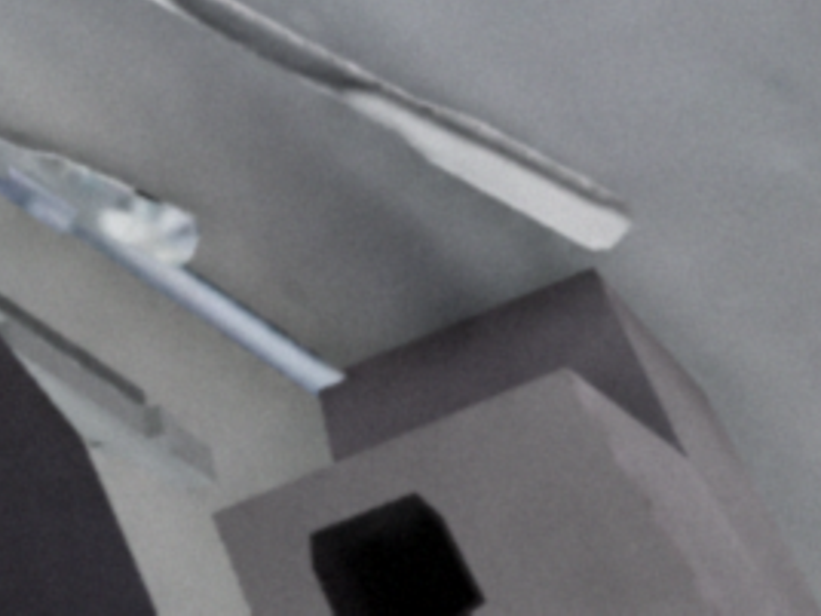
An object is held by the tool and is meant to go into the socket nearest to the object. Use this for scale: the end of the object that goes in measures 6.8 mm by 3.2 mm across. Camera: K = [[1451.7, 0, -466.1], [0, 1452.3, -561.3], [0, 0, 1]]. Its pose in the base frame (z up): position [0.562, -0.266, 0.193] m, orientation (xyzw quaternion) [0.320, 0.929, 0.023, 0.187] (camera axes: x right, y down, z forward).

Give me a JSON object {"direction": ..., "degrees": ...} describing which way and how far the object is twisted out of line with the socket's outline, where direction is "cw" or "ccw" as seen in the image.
{"direction": "cw", "degrees": 12}
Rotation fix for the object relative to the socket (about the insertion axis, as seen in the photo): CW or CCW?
CCW
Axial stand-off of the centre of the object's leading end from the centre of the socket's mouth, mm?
27.2 mm
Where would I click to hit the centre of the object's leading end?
(193, 468)
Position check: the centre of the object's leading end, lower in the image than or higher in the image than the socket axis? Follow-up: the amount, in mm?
0.4 mm higher
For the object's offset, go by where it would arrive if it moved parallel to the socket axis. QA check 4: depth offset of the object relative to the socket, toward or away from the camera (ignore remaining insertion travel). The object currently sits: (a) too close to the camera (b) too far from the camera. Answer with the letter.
b
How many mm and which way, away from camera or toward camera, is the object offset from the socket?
5.4 mm away from the camera.
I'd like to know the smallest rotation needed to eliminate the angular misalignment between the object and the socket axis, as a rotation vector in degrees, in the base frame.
[-6, 0, -1]
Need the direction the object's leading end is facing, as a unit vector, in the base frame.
[-0.01, 0.88, -0.48]
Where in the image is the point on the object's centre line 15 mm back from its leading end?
(97, 405)
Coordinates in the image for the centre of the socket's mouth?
(390, 572)
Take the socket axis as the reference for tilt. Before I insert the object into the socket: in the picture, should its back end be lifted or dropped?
Dropped
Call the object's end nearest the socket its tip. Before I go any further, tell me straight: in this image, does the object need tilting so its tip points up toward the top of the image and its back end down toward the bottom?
Yes
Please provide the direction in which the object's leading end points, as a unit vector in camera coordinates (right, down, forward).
[0.70, 0.61, 0.37]
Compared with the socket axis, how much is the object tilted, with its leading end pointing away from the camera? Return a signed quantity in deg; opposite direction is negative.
-4
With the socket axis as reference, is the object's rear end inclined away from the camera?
Yes
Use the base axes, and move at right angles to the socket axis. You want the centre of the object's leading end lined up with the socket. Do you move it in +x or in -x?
-x
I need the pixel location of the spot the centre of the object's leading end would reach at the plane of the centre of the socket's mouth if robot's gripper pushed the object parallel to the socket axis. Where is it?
(329, 536)
